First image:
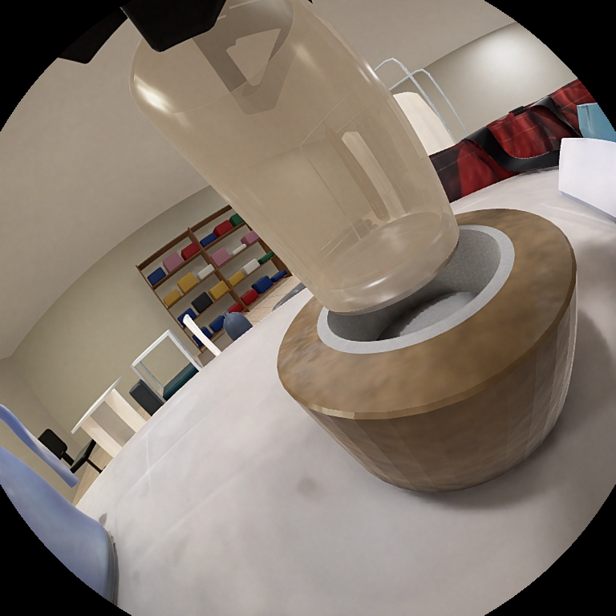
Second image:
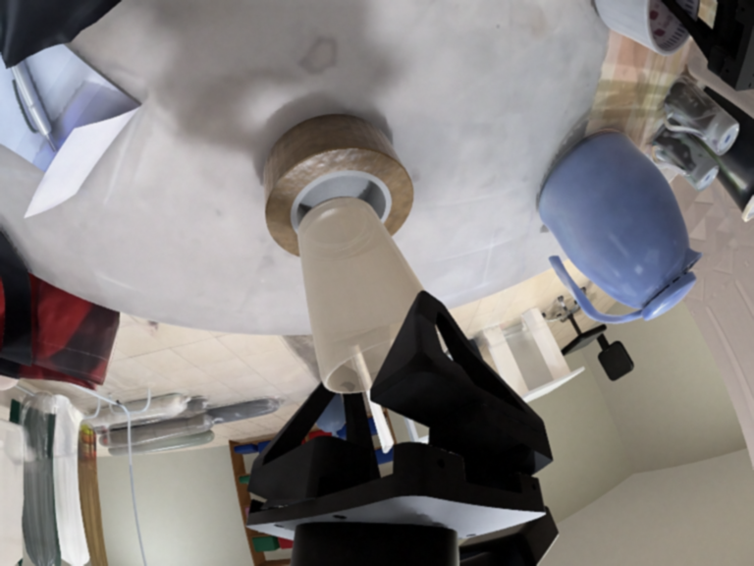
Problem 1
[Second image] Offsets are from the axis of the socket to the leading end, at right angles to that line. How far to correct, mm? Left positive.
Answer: -6 mm
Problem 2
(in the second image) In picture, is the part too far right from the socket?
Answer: No
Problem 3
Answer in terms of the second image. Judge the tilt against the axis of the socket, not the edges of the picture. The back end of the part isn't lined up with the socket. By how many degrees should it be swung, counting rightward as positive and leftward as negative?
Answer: -4°
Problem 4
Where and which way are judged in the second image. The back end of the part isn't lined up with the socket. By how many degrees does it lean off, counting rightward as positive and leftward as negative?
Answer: +4°
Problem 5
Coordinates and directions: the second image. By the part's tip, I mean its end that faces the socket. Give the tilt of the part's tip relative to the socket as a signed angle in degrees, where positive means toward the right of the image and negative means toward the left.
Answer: -4°
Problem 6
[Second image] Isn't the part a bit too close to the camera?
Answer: No
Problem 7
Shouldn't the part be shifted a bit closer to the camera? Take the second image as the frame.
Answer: Yes
